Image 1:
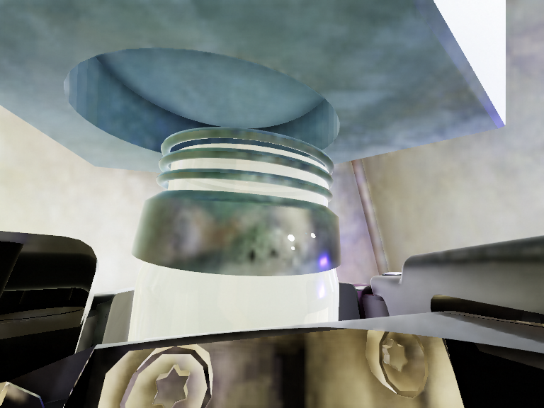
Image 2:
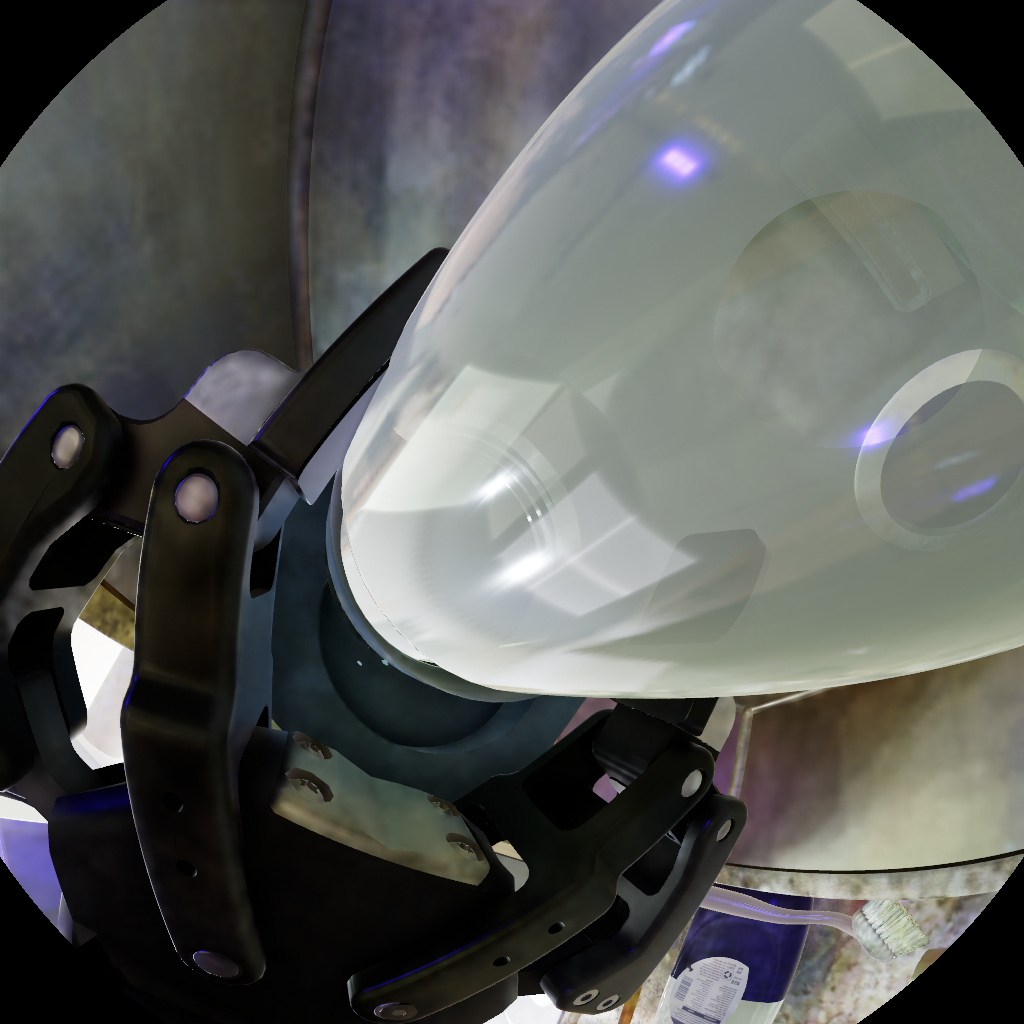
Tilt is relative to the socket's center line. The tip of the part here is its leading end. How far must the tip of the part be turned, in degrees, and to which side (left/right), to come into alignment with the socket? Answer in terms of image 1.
4.2 degrees, left
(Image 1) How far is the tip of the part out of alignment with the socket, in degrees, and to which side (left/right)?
4.2 degrees, right
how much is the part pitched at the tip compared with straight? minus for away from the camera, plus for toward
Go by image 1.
-4.1°
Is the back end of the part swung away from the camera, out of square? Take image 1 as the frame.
No
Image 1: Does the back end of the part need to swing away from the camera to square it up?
Yes
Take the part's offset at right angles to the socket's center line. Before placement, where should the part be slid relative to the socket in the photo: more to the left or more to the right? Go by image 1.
It should be slid more to the left.
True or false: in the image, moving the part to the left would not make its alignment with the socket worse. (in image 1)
True
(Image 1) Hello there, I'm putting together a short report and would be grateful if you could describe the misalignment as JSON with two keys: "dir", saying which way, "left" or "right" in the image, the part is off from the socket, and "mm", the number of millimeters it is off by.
{"dir": "right", "mm": 9.3}
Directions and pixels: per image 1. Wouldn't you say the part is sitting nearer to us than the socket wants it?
No
